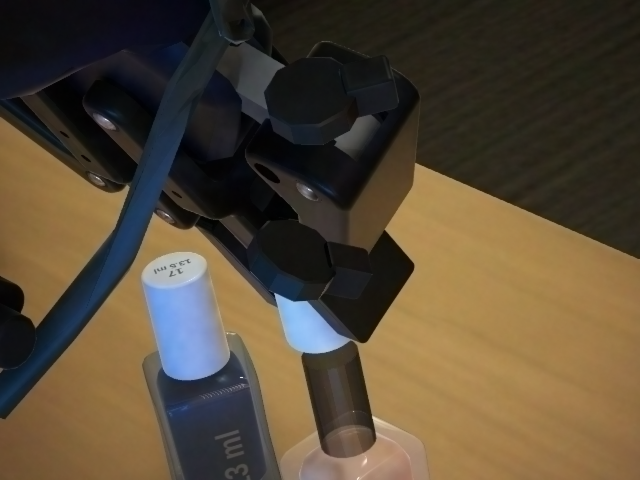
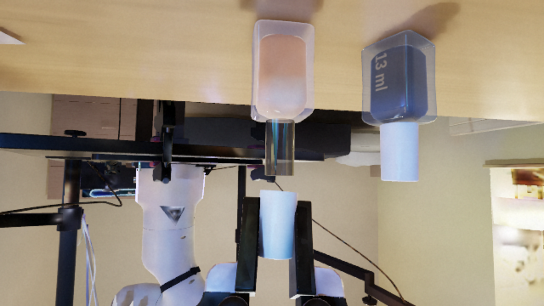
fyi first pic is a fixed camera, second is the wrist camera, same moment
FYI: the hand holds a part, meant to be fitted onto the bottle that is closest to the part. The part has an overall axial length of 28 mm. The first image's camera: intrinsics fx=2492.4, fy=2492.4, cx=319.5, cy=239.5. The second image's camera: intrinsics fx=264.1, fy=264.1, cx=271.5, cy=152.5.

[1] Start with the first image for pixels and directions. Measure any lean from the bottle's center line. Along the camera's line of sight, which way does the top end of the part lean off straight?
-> Toward the camera
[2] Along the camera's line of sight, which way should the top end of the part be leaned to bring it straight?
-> Away from the camera
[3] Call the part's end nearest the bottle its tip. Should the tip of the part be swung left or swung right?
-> It should be swung left.
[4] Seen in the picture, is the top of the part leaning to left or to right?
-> left
